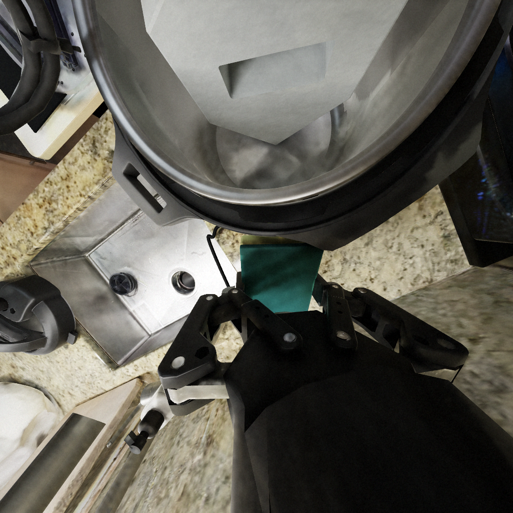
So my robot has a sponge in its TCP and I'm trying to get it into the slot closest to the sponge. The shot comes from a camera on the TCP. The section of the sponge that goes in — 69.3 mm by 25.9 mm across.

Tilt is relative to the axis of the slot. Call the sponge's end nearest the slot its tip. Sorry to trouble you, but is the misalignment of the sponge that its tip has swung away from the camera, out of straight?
No

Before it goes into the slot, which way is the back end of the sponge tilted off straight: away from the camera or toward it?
The back end is tilted 19° away from the camera.

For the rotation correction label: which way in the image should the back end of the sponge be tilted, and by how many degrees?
Right, 6°
